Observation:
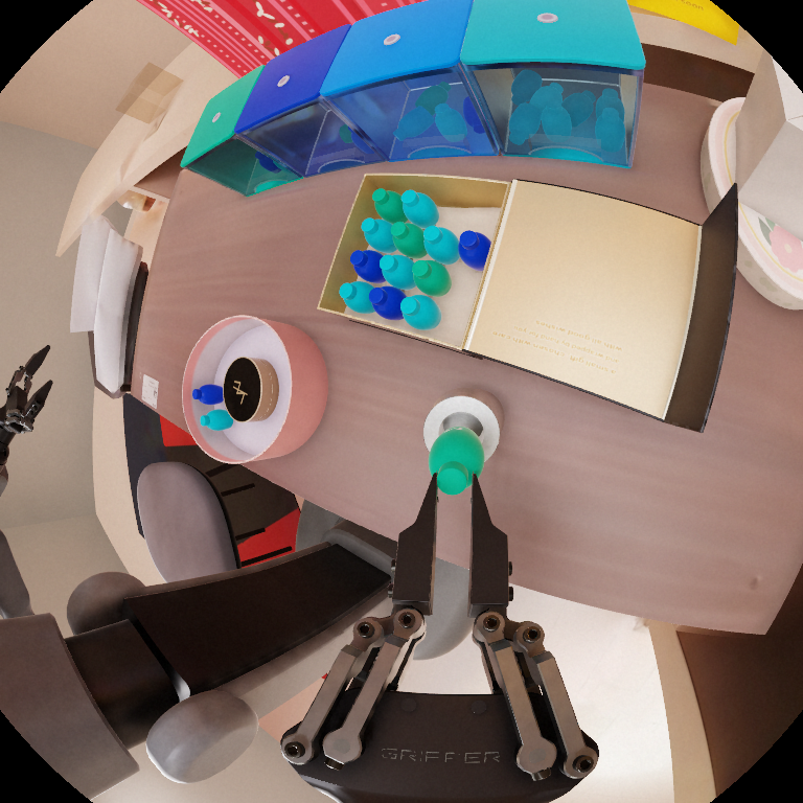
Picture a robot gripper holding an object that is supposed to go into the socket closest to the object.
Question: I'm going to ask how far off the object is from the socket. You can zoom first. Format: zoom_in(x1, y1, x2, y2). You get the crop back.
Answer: zoom_in(390, 380, 530, 520)
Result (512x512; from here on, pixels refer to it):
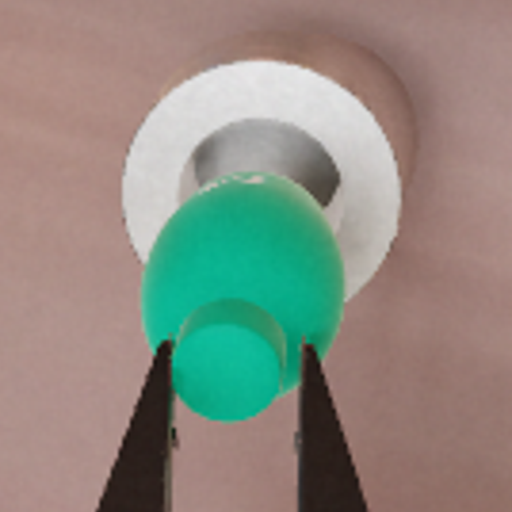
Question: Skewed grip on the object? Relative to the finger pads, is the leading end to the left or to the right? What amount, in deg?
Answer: 5° right
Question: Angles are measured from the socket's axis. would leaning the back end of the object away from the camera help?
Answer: no
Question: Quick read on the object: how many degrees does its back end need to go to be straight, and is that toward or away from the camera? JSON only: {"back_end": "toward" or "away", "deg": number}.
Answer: {"back_end": "toward", "deg": 2}
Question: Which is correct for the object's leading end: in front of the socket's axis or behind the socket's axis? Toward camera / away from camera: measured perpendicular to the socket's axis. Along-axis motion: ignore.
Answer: In front
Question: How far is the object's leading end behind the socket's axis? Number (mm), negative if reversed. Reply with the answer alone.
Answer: -5
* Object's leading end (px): (253, 244)
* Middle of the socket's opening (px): (260, 199)
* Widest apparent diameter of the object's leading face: 161 px
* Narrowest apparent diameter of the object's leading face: 149 px
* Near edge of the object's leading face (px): (268, 169)
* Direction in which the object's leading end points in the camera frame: [0.23, -0.25, 0.94]
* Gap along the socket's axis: 37 mm
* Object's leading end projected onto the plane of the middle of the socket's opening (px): (267, 173)
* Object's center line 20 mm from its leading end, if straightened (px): (242, 296)
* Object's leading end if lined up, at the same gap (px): (244, 275)
